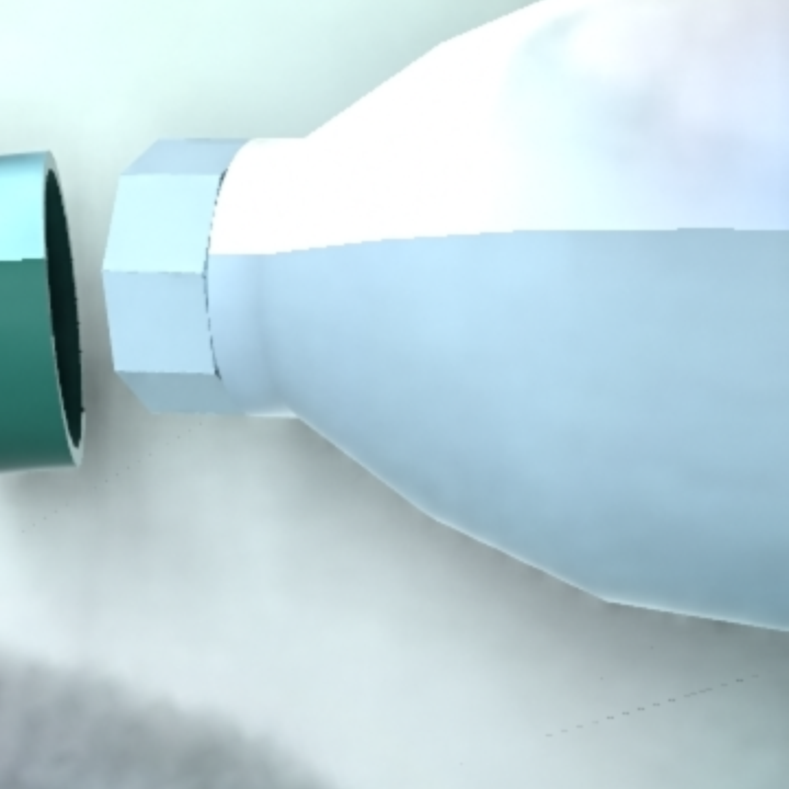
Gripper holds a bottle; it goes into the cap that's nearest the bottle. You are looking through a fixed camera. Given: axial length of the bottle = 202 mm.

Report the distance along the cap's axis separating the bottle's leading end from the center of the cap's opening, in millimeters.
10.3 mm
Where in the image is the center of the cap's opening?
[64, 308]
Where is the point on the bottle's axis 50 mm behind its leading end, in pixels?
[610, 284]
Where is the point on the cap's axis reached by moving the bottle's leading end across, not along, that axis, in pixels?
[159, 299]
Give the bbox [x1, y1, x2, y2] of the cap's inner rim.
[45, 168, 82, 448]
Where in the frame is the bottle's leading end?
[154, 275]
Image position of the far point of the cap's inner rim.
[76, 307]
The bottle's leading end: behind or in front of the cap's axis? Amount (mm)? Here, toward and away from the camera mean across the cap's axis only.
Unclear from this view: probably between 9.0 mm in front and 2.0 mm behind. I'd look again from closer, or from another side.
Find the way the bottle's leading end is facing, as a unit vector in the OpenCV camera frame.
[-0.91, -0.03, 0.41]
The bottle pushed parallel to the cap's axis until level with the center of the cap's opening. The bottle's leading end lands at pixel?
[57, 284]
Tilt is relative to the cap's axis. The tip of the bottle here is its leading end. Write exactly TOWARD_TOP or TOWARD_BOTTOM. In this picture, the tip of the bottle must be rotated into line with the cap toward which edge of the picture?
TOWARD_BOTTOM
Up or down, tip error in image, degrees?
Up 6°
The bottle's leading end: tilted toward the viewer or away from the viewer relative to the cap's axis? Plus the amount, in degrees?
away, 18°
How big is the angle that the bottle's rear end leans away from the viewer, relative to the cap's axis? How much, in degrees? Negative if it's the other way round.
-18
